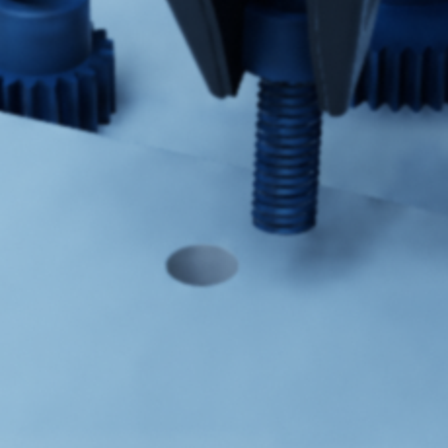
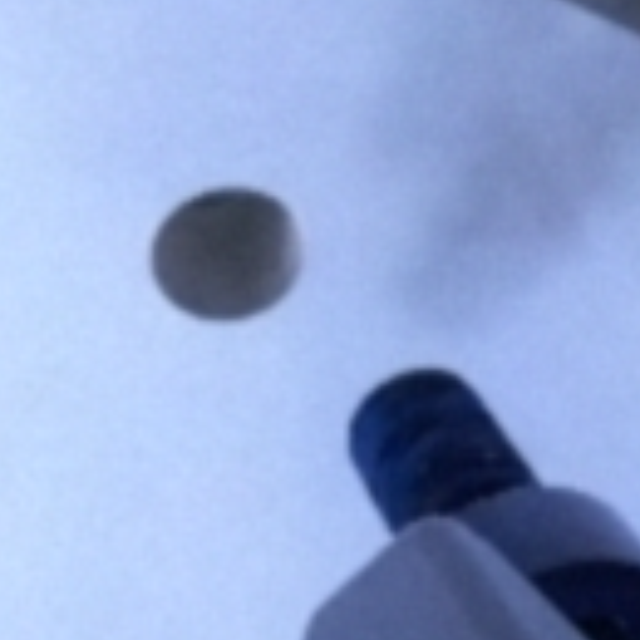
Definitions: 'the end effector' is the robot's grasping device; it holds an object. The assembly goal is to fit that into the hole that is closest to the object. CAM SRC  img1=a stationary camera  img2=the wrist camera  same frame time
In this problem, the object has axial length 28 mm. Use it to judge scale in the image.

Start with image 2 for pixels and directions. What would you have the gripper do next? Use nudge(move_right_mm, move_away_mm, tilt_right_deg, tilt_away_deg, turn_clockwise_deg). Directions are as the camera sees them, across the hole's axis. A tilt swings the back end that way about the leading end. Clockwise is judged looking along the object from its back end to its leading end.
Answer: nudge(-7.7, -8.2, -6, 10, 0)
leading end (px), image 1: (283, 222)
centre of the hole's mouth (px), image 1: (202, 264)
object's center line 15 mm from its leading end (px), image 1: (289, 106)
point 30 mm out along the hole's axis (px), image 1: (201, 58)
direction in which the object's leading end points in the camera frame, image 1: [-0.05, 0.93, 0.36]
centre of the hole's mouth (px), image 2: (229, 256)
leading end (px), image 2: (414, 428)
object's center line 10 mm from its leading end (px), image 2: (463, 506)
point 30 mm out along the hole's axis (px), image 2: (301, 590)
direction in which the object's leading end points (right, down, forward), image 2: [-0.16, -0.14, 0.98]
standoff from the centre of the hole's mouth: 10 mm
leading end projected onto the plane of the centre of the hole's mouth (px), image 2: (384, 332)
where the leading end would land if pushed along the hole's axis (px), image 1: (282, 288)
